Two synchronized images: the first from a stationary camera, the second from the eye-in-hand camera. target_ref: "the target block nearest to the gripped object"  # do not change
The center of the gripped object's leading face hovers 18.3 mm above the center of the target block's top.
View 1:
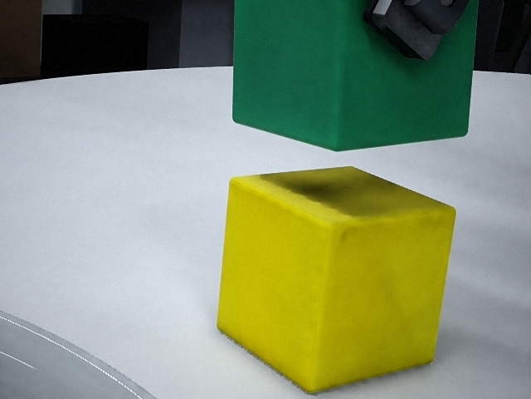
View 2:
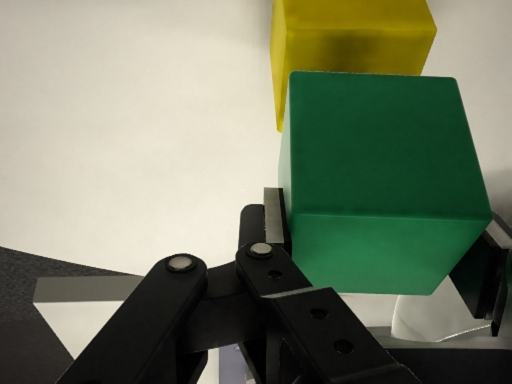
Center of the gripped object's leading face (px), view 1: [347, 130]
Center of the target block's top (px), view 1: [341, 191]
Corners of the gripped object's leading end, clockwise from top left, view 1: [229, 123], [357, 111], [470, 137], [335, 153]
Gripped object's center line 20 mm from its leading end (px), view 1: [351, 61]
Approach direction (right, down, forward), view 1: [-0.10, 0.96, 0.28]
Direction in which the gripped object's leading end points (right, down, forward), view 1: [-0.03, 0.97, 0.25]
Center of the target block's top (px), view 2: [350, 87]
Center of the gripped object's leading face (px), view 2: [357, 126]
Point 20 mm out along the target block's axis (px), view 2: [359, 129]
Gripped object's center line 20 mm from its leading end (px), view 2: [362, 175]
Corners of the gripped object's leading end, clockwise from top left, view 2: [289, 67], [457, 74], [410, 172], [277, 167]
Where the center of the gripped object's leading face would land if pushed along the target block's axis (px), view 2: [348, 88]
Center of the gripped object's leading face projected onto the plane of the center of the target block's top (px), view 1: [340, 190]

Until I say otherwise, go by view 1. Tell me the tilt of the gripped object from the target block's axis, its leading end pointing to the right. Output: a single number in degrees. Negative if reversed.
4

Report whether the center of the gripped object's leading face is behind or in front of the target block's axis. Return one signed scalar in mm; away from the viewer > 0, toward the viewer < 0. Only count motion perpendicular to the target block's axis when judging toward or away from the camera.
0.2

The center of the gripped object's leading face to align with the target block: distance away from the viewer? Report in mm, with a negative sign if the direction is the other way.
-0.2

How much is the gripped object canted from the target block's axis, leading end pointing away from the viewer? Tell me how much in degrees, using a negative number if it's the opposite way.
-2

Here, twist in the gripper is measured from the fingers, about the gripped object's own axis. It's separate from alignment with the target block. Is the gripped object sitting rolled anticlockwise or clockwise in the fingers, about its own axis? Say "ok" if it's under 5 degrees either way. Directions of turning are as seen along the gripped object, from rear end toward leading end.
ok

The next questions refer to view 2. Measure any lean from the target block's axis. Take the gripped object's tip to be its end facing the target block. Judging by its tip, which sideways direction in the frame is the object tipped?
Right

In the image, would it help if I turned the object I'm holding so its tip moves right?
No
